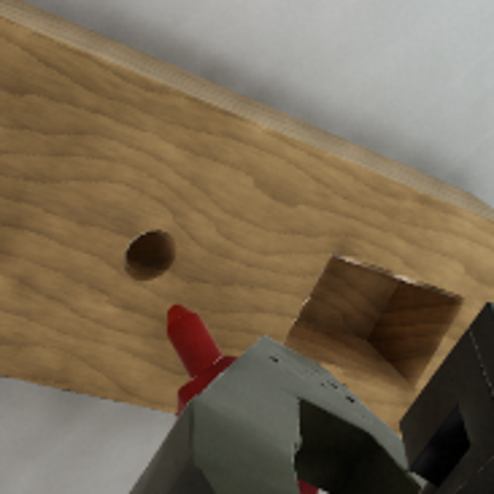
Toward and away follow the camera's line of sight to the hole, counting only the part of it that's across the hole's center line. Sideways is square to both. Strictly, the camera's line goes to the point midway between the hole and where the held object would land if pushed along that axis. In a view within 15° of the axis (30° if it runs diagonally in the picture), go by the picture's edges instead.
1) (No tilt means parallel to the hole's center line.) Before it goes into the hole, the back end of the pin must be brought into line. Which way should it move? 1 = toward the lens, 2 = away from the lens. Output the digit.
1
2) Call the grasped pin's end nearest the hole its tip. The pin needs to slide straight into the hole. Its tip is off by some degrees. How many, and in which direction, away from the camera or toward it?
7 degrees, toward the camera.
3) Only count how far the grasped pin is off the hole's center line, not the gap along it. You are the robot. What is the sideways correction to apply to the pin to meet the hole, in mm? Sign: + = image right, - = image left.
+2.7 mm
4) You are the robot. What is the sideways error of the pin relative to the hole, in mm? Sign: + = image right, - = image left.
-2.7 mm
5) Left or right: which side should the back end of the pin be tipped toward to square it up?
Right
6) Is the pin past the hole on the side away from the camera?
Yes
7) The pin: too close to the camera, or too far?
Too far
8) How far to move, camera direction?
3.5 mm toward the camera.
